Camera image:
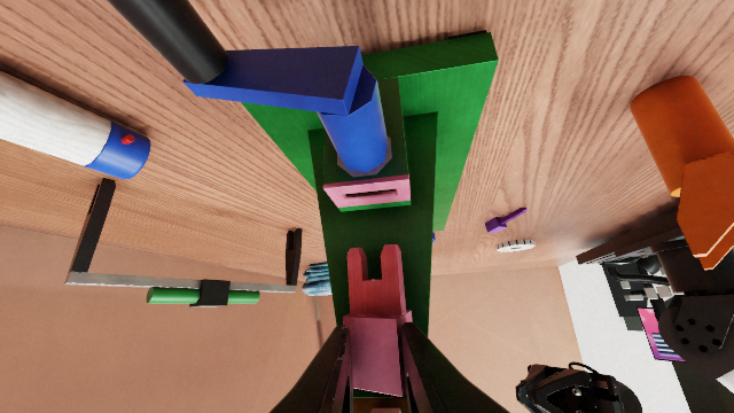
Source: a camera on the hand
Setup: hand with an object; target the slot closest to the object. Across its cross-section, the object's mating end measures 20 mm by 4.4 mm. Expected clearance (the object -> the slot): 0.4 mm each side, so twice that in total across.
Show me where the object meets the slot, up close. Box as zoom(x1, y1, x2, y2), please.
zoom(210, 93, 530, 413)
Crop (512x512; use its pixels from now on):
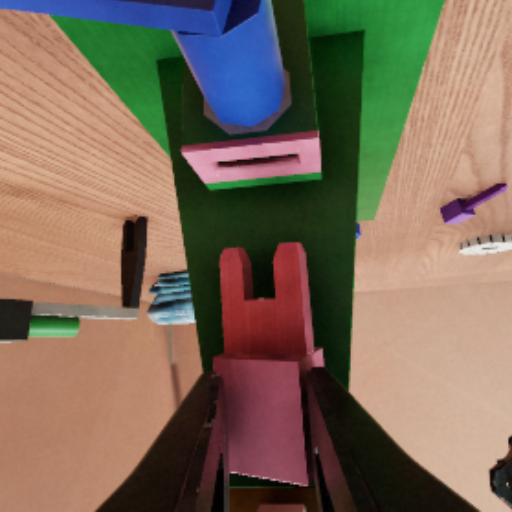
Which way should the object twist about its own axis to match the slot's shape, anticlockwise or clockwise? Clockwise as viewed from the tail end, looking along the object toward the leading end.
clockwise
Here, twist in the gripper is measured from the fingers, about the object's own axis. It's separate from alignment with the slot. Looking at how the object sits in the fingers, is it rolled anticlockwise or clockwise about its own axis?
anticlockwise
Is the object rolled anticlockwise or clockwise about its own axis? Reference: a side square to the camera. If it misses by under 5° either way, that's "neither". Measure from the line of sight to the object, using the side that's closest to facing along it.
anticlockwise
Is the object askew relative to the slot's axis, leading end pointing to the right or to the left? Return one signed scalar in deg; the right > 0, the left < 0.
-1.3
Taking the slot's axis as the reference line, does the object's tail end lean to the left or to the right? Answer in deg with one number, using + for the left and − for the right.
-1.3
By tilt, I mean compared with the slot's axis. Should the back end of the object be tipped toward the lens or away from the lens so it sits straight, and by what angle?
Toward the lens, 10.1°
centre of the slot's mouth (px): [255, 163]
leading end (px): [260, 245]
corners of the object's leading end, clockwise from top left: [220, 248], [296, 241], [303, 241], [228, 248]
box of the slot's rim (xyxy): [211, 154, 298, 171]
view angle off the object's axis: 87.2°
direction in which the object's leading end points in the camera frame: [-0.07, -0.98, 0.19]
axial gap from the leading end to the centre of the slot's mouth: 21.1 mm
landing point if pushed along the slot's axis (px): [256, 160]
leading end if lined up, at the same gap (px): [259, 247]
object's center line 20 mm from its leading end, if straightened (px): [265, 338]
